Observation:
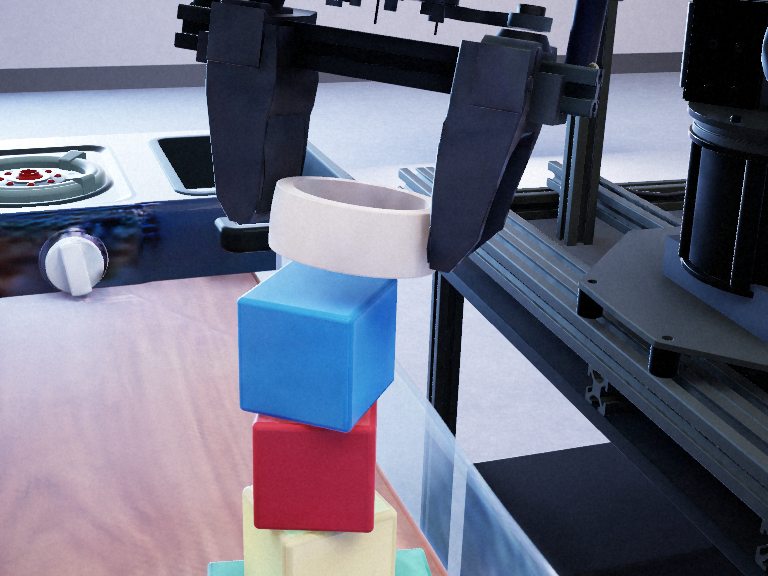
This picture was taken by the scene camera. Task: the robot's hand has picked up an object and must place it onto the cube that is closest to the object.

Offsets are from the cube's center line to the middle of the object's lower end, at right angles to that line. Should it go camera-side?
Yes.
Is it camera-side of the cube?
No.
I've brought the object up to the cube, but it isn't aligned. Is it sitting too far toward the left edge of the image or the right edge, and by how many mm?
The right edge, 8 mm
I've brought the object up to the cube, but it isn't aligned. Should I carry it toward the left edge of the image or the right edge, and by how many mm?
The left edge, 8 mm
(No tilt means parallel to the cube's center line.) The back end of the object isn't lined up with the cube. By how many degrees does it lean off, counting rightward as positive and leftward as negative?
+7°
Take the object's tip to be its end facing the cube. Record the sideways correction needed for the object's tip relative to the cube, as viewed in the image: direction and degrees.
Right, 7°
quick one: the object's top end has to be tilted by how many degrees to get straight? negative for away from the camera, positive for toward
+7°
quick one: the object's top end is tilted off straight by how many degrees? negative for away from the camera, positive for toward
-7°
